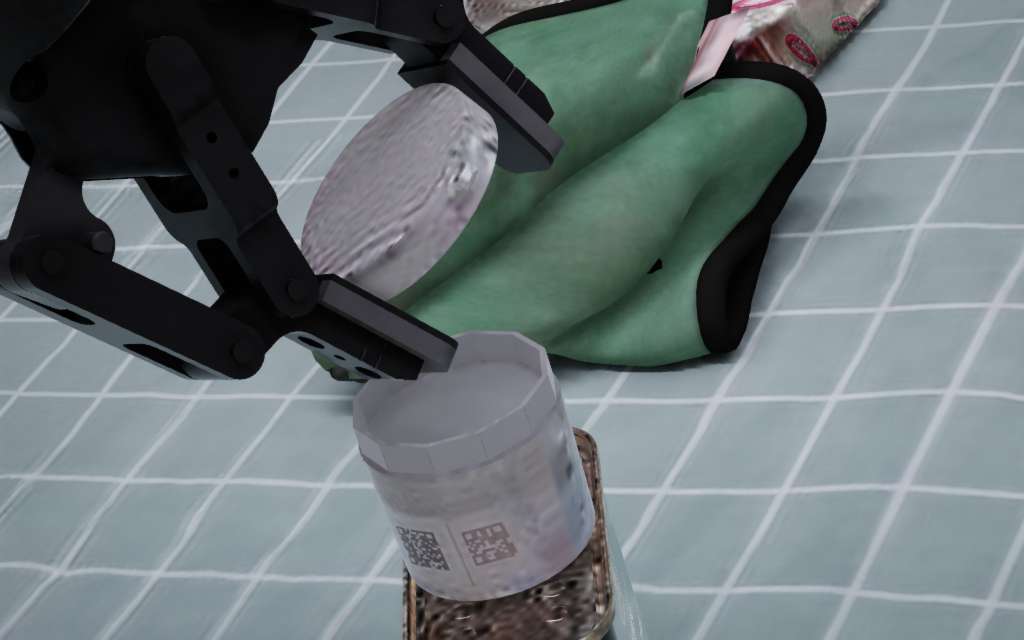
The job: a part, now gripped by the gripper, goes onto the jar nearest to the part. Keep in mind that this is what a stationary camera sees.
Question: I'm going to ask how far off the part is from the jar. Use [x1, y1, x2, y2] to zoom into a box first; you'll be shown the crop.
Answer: [220, 30, 730, 540]
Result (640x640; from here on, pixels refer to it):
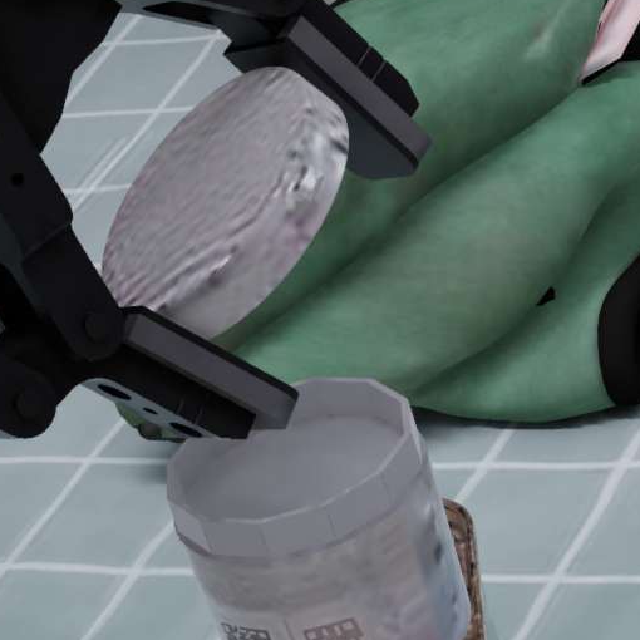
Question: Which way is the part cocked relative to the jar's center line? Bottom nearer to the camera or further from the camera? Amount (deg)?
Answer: Further, 4 degrees
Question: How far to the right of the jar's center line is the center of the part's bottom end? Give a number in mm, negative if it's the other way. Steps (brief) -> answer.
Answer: Bottom at [243, 221], jar at [287, 448]
Gap along the axis ≈ 45.4 mm
Pushed straight on, it lands at [313, 427]
Its miss has a component of 30.9 px to the right
Scale that way ≈ 5.33 px/mm
Offset = 30.9 / 5.33 = 5.8 mm
=> +5.8
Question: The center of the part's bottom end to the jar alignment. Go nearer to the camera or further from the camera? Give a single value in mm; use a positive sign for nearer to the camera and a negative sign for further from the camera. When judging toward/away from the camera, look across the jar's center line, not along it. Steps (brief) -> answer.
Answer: Bottom at [243, 221], jar at [287, 448]
Gap along the axis ≈ 45.4 mm
Pushed straight on, it lands at [313, 427]
Its miss has a component of 12.0 px further from the camera
Scale that way ≈ 2.65 px/mm
Offset = 12.0 / 2.65 = 4.5 mm
=> +4.5
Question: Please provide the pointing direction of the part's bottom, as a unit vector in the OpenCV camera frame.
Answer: [0.70, 0.52, 0.48]
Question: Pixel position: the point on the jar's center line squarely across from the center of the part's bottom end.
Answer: [217, 242]
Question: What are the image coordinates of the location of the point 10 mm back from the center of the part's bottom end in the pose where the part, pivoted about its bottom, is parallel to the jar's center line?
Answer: [228, 174]
